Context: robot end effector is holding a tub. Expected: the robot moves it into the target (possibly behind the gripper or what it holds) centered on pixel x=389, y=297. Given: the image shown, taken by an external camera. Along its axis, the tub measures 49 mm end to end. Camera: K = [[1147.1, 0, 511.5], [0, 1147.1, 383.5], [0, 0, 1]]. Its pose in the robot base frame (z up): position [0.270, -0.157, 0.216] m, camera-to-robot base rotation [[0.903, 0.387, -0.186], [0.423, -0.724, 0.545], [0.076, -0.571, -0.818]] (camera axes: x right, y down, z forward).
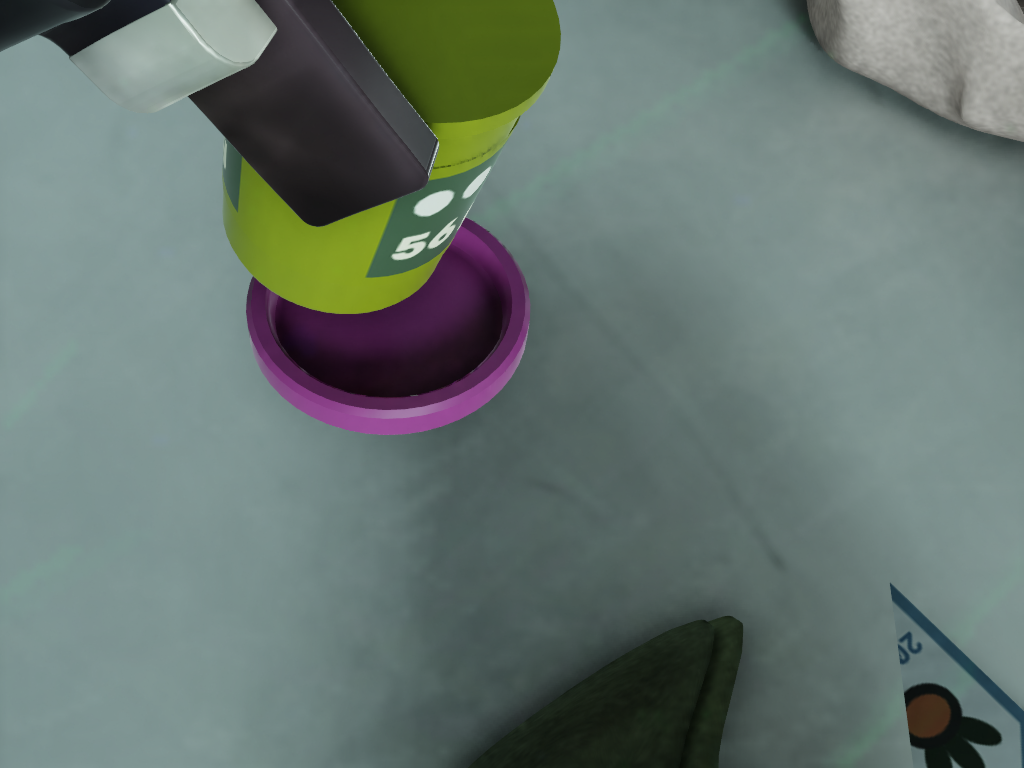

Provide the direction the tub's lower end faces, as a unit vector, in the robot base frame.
[-0.22, -0.05, -0.97]
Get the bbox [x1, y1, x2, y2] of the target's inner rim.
[267, 210, 508, 395]
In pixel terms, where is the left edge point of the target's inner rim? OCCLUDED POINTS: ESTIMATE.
(267, 301)
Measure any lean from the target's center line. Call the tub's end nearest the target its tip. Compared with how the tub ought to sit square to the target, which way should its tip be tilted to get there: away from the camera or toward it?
Toward it
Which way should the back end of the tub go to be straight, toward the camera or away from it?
Away from the camera, by 4°.
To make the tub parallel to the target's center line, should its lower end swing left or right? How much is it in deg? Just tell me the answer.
right, 13 degrees
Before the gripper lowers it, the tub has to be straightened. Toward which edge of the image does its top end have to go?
Left
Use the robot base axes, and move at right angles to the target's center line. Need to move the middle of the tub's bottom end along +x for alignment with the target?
yes
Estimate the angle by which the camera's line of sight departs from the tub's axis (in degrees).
40 degrees
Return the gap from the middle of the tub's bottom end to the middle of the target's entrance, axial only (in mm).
12 mm
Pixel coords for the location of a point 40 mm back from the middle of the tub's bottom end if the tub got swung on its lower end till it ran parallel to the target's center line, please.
(319, 35)
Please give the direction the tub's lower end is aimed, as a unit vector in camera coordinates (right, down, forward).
[-0.30, 0.51, 0.81]
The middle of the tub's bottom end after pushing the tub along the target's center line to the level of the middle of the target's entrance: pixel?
(337, 274)
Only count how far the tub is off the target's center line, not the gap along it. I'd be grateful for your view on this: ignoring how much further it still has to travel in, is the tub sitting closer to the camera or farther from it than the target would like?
farther
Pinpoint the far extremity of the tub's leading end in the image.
(332, 145)
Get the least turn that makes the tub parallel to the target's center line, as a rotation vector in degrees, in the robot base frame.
[3, -13, 0]
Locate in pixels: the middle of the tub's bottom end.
(333, 227)
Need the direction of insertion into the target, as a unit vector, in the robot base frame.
[0.00, 0.00, -1.00]
